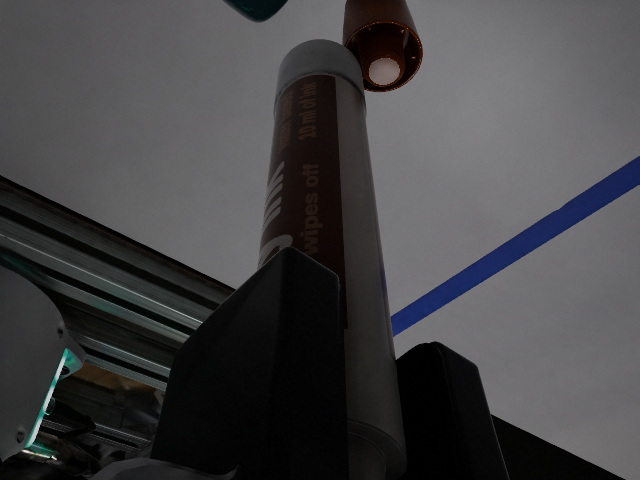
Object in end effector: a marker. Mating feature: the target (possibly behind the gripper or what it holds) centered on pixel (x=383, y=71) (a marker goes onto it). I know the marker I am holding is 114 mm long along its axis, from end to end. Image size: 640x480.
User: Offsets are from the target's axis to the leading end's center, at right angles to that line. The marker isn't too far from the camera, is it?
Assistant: No, it isn't.
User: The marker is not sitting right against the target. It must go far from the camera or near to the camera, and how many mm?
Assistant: Far from the camera, by 1.4 mm.
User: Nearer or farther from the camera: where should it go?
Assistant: farther
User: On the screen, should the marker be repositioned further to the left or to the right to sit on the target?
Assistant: It should be repositioned further to the right.
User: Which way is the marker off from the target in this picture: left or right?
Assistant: left
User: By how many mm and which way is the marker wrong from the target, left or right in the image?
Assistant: 13.8 mm left
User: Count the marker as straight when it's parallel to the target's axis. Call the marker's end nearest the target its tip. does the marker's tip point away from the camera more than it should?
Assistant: yes
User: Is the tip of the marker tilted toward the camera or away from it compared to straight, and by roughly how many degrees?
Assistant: Away from the camera, 9°
